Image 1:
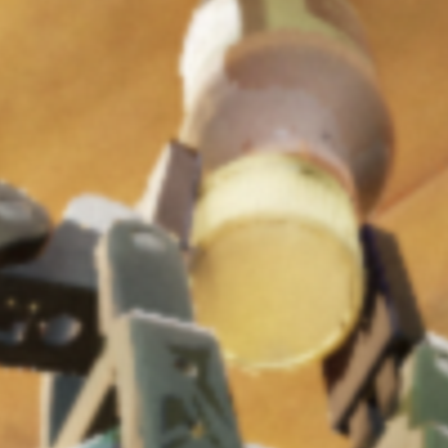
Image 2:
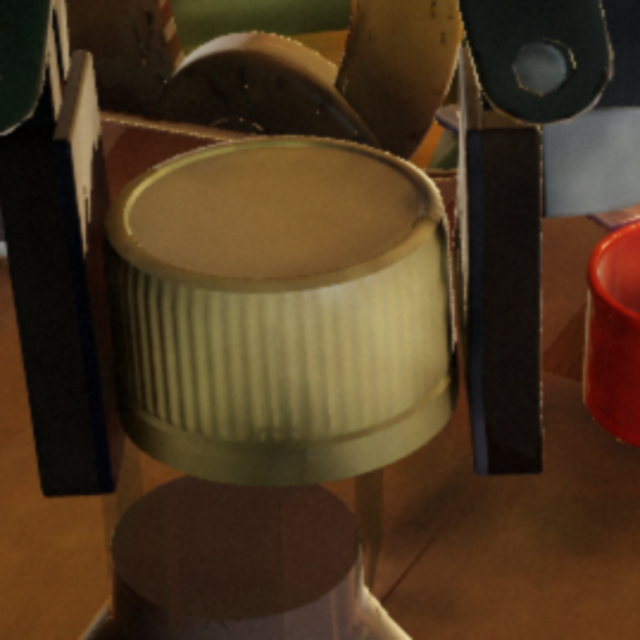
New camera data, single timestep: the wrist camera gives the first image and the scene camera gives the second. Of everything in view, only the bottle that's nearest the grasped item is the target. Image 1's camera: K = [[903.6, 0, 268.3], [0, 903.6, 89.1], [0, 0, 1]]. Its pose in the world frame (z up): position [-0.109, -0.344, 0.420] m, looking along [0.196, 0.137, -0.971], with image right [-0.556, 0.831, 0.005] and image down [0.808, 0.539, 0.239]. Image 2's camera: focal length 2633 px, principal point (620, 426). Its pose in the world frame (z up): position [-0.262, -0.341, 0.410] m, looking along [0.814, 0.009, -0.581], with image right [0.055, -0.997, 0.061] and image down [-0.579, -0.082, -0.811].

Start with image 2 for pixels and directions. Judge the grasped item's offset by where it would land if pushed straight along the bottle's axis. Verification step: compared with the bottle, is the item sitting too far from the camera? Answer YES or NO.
YES
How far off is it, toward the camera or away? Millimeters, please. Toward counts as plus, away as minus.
-1.7 mm
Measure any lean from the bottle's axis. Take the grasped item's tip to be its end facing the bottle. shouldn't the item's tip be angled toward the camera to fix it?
no
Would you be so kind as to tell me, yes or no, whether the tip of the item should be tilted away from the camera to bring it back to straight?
Yes
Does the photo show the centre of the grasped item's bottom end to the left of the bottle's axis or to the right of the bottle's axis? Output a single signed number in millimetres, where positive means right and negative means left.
+4.6
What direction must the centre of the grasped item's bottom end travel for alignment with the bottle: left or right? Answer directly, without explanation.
left
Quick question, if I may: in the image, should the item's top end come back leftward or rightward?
It should come back 3° rightward.
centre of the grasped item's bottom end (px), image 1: (269, 235)
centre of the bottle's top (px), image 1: (294, 232)
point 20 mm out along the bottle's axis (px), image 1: (298, 278)
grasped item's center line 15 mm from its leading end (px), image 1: (270, 276)
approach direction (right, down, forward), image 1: [0.00, -0.24, 0.97]
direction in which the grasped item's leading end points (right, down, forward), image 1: [-0.02, -0.32, 0.95]
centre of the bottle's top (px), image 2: (242, 424)
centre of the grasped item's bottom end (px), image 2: (289, 392)
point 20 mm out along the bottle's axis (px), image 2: (237, 249)
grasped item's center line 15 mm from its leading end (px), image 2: (279, 257)
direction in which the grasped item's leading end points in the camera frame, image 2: [-0.01, 0.85, 0.53]
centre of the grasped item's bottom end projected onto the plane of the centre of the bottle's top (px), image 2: (289, 413)
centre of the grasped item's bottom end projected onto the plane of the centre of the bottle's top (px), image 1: (268, 230)
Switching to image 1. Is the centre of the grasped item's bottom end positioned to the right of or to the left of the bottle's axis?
left
